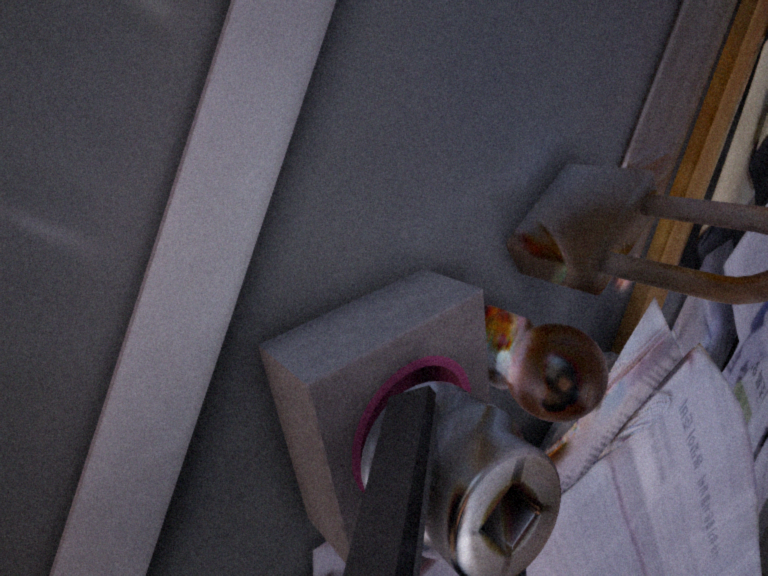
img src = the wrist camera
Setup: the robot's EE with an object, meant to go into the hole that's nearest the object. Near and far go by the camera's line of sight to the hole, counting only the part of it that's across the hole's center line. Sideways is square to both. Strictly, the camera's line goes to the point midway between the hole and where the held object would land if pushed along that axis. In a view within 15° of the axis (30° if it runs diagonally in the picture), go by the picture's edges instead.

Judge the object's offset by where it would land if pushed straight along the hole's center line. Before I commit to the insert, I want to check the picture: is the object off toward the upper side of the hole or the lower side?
It's off toward the lower side in the picture.
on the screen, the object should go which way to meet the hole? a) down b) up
b
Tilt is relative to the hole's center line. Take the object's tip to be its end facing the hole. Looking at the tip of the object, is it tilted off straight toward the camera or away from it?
Away
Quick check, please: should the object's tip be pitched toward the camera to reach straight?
Yes
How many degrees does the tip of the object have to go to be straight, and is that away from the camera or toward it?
11°, toward the camera
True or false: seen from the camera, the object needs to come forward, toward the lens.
False
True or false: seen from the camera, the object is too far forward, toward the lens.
True
